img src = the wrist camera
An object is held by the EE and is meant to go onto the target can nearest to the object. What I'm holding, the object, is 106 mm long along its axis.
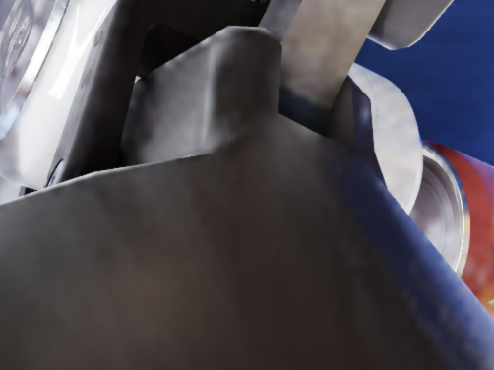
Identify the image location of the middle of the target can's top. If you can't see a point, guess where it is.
(383, 228)
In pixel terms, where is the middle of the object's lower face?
(365, 175)
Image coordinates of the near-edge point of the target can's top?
(460, 257)
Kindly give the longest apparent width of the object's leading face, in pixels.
162 px
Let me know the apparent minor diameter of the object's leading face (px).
106 px
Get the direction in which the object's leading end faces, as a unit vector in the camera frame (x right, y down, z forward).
[0.79, 0.39, 0.47]
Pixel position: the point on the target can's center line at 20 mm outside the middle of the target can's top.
(333, 213)
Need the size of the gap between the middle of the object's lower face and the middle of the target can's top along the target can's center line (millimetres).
2.5 mm
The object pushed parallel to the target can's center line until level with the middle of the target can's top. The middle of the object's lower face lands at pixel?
(370, 177)
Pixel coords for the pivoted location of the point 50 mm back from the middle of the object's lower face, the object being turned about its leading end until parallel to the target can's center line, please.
(232, 127)
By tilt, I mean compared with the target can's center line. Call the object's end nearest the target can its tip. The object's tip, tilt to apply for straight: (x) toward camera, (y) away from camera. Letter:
y
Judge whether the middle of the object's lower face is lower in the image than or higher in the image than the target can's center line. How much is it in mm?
Higher, 12.6 mm
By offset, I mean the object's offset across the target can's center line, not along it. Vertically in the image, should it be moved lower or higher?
Lower
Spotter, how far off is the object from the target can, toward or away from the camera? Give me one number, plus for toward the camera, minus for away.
-10.0 mm
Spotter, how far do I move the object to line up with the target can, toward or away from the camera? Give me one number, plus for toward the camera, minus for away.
+10.0 mm
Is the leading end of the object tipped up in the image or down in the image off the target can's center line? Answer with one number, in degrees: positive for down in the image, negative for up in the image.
1
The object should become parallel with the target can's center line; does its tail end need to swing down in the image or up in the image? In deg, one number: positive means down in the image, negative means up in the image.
1
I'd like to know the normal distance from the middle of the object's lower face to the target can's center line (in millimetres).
16.1 mm
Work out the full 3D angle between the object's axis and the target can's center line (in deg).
5°
